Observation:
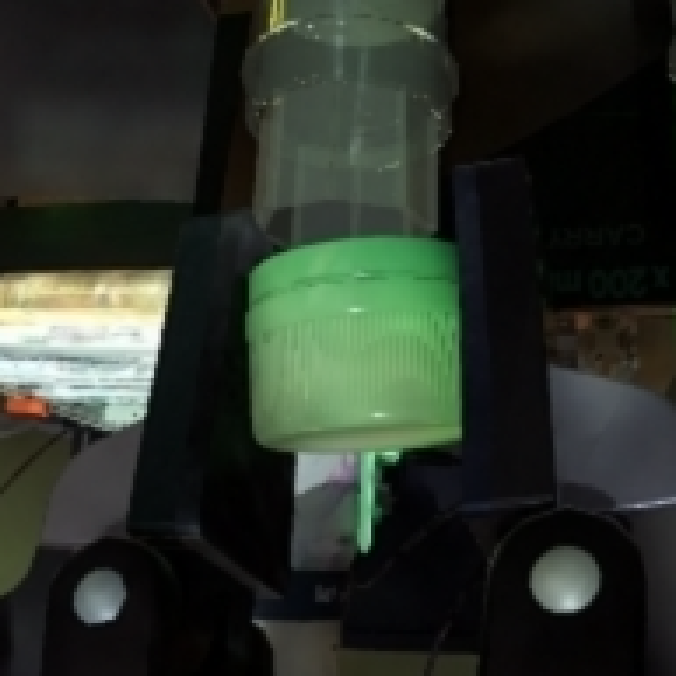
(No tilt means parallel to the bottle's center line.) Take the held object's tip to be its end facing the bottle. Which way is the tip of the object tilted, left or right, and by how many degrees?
Left, 6 degrees
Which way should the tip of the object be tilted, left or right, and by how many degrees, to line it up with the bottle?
Right, 6 degrees
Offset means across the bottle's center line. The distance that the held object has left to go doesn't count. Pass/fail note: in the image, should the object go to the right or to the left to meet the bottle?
To the left
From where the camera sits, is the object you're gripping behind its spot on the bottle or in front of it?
In front
